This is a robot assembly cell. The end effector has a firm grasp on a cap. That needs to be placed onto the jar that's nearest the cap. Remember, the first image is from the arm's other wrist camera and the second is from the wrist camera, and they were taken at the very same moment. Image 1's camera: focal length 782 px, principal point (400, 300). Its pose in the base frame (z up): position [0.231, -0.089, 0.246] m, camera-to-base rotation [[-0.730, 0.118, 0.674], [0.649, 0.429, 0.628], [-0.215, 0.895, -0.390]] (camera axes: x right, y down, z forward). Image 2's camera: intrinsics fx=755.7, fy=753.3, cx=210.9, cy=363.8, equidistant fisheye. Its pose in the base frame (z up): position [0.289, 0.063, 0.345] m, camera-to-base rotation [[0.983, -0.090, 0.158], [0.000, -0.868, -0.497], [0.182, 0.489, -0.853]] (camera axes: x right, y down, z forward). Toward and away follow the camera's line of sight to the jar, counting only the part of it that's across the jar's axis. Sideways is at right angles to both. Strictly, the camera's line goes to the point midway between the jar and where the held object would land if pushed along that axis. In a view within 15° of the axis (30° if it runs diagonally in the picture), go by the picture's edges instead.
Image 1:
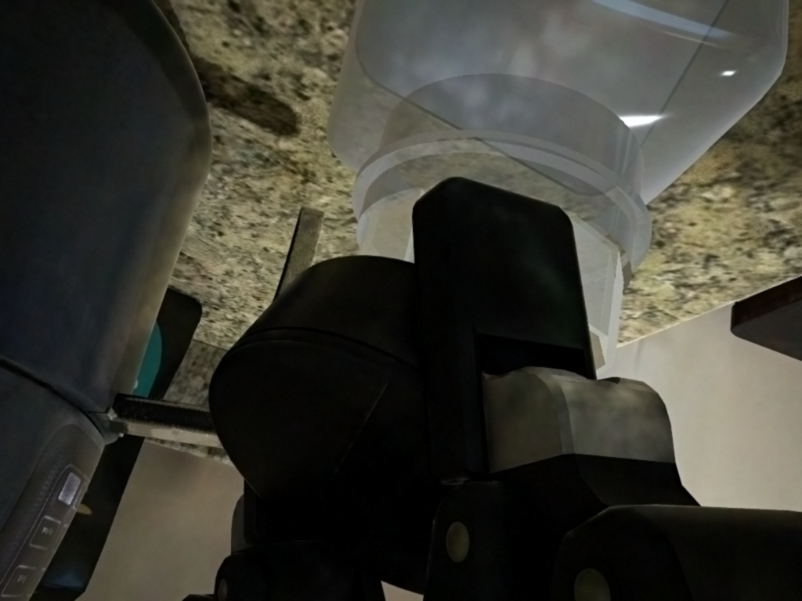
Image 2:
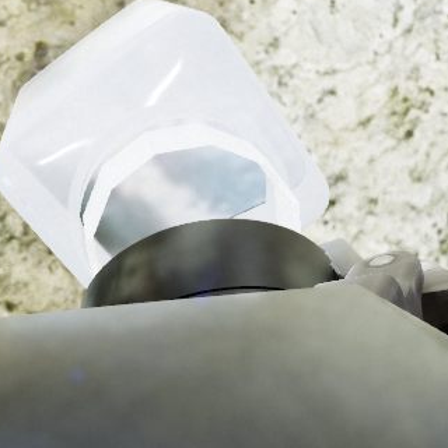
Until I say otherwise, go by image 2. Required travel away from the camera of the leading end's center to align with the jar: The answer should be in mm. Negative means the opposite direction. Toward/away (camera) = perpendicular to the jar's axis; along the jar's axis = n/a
-9.1

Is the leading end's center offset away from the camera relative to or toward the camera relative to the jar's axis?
away

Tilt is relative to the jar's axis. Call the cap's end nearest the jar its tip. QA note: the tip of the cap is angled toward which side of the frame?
Right

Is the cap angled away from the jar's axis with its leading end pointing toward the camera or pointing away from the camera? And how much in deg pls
toward, 23°
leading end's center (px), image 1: (422, 388)
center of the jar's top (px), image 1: (475, 340)
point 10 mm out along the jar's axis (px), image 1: (464, 395)
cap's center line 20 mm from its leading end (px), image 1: (360, 486)
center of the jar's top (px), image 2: (196, 245)
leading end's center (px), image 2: (211, 310)
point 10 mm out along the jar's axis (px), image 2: (205, 263)
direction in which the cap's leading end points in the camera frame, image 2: [-0.14, -0.82, 0.56]
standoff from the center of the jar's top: 12.4 mm
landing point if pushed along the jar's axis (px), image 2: (200, 286)
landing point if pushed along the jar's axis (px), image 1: (437, 318)

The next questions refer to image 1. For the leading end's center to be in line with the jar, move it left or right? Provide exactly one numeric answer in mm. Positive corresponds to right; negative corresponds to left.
6.9

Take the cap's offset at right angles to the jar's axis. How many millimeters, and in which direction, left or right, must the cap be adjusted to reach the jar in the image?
6.9 mm, right
